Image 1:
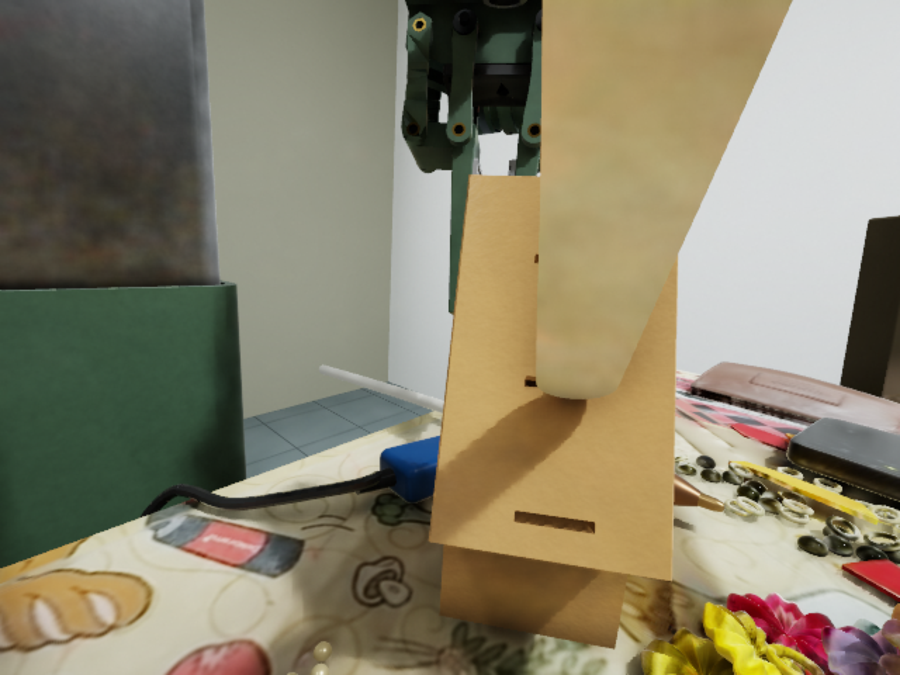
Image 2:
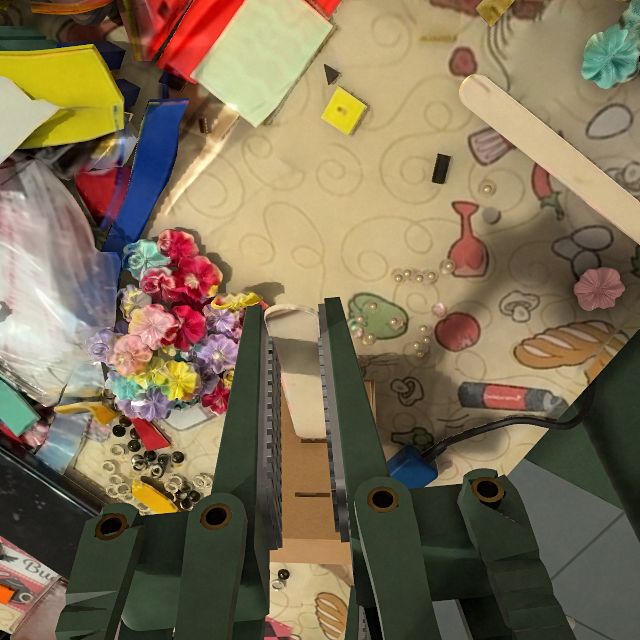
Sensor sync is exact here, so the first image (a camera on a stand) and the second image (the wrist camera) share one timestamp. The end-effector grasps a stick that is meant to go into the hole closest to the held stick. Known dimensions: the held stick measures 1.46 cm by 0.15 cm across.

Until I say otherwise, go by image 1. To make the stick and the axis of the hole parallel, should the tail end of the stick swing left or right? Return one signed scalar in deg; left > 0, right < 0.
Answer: -3
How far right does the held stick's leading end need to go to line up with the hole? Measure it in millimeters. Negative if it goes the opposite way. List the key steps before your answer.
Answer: Leading end at (573, 395), hole at (562, 384)
Gap along the axis ≈ 0.2 mm
Pushed straight in, it lands at (572, 395)
Its miss has a component of 9.5 px right
Scale that way ≈ 5.08 px/mm
Offset = 9.5 / 5.08 = 1.9 mm
Answer: -1.9
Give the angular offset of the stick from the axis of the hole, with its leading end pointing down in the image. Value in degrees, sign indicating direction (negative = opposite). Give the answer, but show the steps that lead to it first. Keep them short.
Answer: Leading end at (573, 395)
50 mm back along its center line: (613, 208)
If it were straight, that would be at (666, 370)
The difference has a component of 172.3 px up in the image
At about 10.63 px/mm, that's 172.3 / 10.63 = 16.2 mm
Its tail end leans asin(16.2 / 50) = 19° that way, so its leading end points down in the image
Answer: 19
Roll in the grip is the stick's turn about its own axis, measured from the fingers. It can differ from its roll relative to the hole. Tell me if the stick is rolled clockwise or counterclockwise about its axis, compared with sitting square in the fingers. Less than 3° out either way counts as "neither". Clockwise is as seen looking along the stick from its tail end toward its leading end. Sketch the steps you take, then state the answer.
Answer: Across its leading end, its midline runs from (550, 393) to (596, 396)
Square in the fingers, that would run from (550, 396) to (596, 394)
So it's rolled about 6° clockwise
Answer: clockwise
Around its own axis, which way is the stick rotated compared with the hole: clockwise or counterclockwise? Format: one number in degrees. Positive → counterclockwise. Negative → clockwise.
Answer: 1
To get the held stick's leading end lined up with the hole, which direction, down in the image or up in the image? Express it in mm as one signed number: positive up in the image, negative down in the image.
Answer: 2.2
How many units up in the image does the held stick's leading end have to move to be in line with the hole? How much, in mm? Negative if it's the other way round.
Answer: 2.2
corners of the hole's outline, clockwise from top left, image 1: (525, 375), (602, 383), (601, 393), (524, 386)
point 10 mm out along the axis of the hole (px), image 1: (570, 380)
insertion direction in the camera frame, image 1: [0.13, 0.18, 0.97]
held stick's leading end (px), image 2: (312, 437)
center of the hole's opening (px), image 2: (317, 441)
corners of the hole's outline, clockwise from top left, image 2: (300, 438), (333, 439), (333, 443), (300, 442)
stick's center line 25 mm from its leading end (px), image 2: (310, 422)
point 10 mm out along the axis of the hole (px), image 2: (314, 428)
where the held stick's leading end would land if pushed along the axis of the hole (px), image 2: (312, 437)
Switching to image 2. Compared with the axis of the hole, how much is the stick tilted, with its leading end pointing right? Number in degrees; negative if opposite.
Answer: 0
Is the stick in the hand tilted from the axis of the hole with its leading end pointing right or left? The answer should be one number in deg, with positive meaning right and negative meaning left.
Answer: 0
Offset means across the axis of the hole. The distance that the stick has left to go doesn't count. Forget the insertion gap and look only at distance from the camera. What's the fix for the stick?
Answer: Move it toward the camera.
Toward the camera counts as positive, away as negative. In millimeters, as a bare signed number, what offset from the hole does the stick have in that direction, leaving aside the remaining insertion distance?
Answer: -2.4
